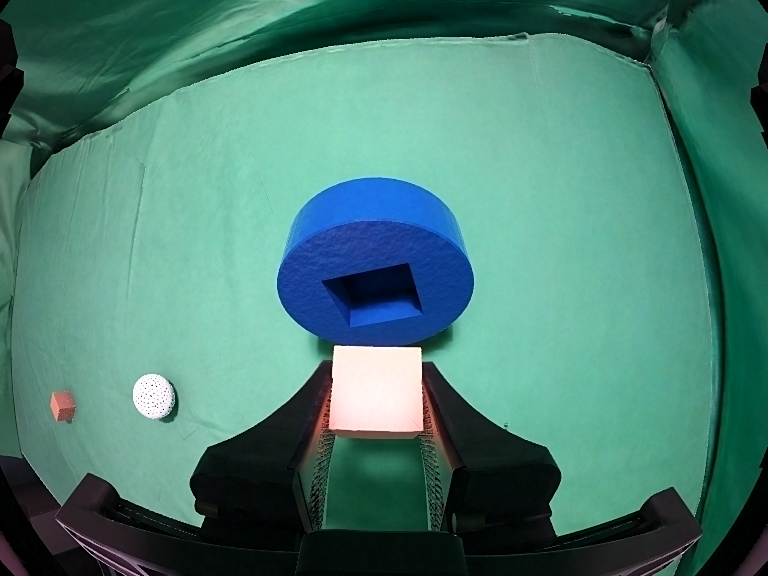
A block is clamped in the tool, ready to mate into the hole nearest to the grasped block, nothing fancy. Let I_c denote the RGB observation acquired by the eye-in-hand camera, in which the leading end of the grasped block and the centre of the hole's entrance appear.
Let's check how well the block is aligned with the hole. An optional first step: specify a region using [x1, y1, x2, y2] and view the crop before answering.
[220, 160, 500, 440]
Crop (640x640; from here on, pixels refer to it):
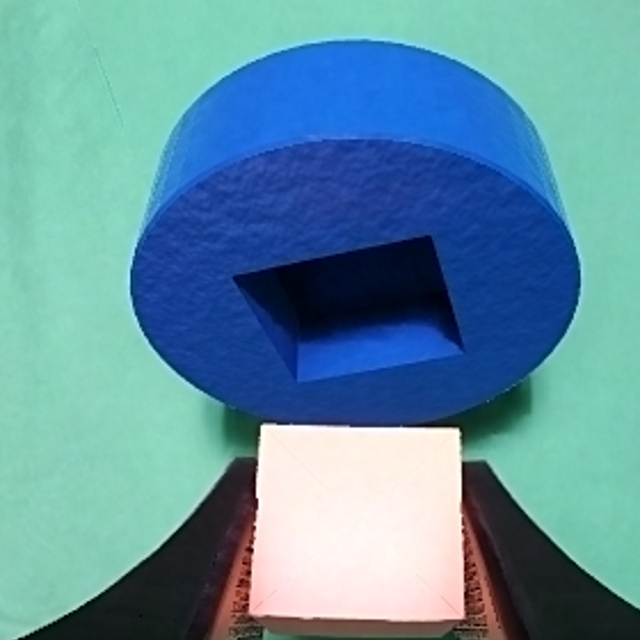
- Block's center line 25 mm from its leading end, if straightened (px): (362, 596)
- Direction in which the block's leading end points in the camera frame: [0.01, -0.85, 0.52]
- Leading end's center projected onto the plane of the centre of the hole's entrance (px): (357, 328)
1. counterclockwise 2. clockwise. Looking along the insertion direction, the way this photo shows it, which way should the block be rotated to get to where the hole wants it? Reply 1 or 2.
1
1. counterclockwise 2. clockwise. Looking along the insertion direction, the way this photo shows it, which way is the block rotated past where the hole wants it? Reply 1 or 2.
2
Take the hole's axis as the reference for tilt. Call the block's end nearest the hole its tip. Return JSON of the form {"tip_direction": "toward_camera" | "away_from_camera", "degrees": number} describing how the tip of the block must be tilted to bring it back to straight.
{"tip_direction": "away_from_camera", "degrees": 9}
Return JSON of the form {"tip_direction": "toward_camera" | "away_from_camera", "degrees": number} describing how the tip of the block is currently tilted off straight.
{"tip_direction": "toward_camera", "degrees": 9}
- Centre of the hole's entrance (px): (355, 317)
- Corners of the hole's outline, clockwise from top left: (231, 276), (430, 234), (465, 353), (296, 382)
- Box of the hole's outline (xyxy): [231, 234, 465, 382]
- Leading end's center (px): (359, 457)
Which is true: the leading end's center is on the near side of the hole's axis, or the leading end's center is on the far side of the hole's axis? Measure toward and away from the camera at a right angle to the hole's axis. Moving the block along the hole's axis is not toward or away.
Far side
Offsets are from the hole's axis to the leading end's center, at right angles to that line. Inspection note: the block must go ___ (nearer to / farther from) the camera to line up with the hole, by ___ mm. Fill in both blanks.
Nearer to, 3.3 mm
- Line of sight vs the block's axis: 71°
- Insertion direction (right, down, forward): [-0.03, -0.75, 0.66]
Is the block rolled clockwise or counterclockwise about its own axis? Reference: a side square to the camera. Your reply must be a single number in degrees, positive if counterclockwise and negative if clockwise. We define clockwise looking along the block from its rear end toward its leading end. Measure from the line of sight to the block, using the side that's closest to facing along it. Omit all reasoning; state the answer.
0
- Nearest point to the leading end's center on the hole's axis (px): (358, 448)
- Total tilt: 10°
